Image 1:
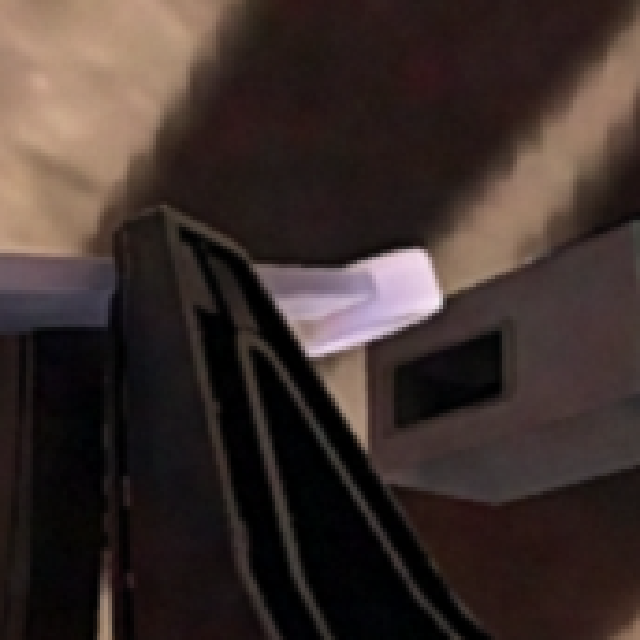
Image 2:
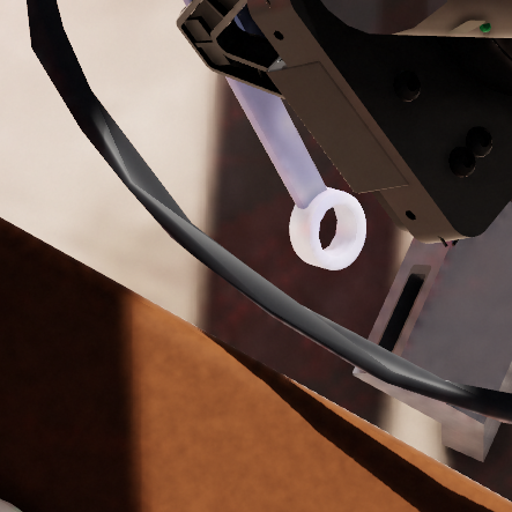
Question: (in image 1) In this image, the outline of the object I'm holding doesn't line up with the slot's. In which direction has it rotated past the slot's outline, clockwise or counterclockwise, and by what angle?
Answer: Counterclockwise, 7.9°.

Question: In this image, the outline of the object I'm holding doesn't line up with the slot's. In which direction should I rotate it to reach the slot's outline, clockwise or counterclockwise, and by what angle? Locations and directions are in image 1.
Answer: Clockwise, 7.9°.

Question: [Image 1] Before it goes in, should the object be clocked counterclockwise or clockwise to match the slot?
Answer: clockwise

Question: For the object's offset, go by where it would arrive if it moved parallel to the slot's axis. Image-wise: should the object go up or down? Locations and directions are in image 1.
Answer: Down

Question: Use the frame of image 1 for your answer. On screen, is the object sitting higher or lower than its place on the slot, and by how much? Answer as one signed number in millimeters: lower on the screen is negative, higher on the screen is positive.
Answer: +7.2 mm

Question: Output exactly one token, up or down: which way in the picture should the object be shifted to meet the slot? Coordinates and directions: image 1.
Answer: down

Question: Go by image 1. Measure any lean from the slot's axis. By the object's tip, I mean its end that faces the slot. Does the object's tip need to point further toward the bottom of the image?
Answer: Yes

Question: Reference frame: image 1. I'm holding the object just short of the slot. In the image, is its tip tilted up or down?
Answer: Up

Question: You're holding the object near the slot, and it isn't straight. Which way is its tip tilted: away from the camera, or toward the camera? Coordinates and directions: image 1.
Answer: away

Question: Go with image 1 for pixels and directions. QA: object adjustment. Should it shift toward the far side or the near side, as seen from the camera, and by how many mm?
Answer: Far side, 2.7 mm

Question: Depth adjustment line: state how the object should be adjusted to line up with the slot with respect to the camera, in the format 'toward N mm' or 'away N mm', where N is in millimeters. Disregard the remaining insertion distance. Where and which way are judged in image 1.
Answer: away 2.7 mm
